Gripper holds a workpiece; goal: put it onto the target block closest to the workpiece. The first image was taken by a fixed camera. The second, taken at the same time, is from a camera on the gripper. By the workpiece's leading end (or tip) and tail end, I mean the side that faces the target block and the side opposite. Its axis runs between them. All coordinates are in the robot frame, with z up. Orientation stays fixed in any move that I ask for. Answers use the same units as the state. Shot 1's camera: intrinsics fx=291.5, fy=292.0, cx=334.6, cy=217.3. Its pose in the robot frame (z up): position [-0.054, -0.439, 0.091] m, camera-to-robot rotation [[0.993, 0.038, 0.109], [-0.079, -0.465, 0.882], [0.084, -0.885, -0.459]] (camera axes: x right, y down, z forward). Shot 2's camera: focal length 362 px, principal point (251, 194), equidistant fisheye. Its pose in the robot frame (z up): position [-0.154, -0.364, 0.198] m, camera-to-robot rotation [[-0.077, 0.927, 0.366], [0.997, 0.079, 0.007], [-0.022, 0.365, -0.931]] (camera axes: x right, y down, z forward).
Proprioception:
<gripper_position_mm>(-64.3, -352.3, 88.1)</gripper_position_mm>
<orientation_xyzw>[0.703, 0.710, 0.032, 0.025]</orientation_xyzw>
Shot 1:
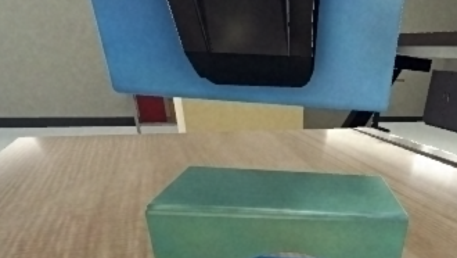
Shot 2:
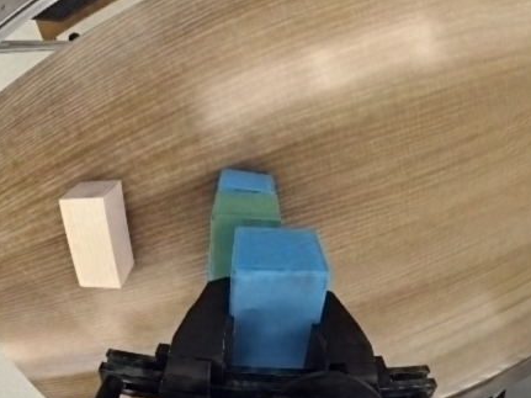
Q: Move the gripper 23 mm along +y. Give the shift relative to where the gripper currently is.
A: (0.0, 23.0, 0.0)

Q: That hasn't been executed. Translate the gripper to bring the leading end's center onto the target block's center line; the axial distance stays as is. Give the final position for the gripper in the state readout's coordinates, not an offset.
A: (-57.3, -363.4, 88.1)
